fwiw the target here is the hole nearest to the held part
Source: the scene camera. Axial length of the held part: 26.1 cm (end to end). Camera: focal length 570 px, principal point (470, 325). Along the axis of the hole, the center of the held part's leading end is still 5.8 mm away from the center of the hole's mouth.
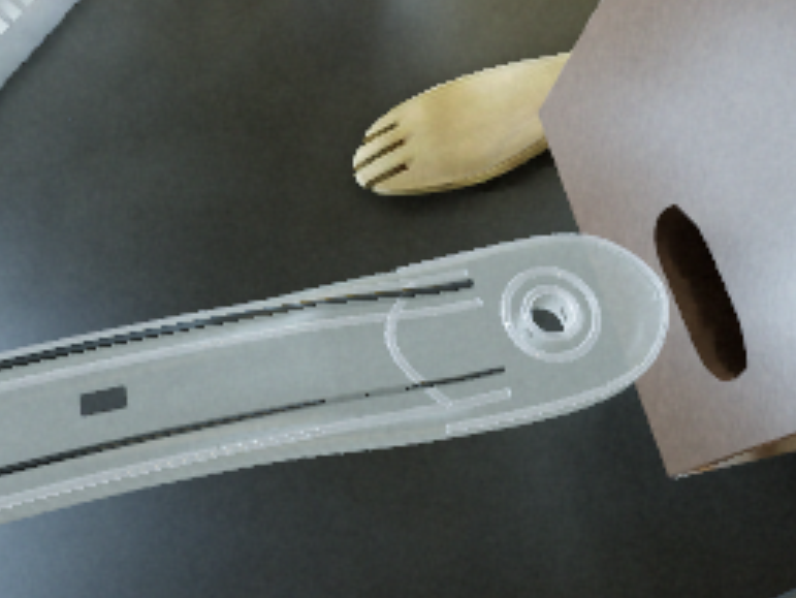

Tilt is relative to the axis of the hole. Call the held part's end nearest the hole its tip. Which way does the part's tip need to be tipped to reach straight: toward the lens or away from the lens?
Away from the lens, by 9.3°.
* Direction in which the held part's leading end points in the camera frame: [0.95, -0.23, 0.23]
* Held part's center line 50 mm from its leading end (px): (267, 388)
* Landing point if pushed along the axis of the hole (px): (692, 290)
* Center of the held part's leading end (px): (658, 292)

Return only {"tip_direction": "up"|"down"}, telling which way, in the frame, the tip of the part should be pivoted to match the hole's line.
{"tip_direction": "down"}

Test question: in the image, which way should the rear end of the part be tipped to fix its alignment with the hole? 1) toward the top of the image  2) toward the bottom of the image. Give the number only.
1

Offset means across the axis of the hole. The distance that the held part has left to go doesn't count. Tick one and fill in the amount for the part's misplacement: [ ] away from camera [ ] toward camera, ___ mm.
Away from camera, 1 mm

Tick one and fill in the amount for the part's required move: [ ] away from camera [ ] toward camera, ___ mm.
Toward camera, 1 mm
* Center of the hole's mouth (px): (697, 289)
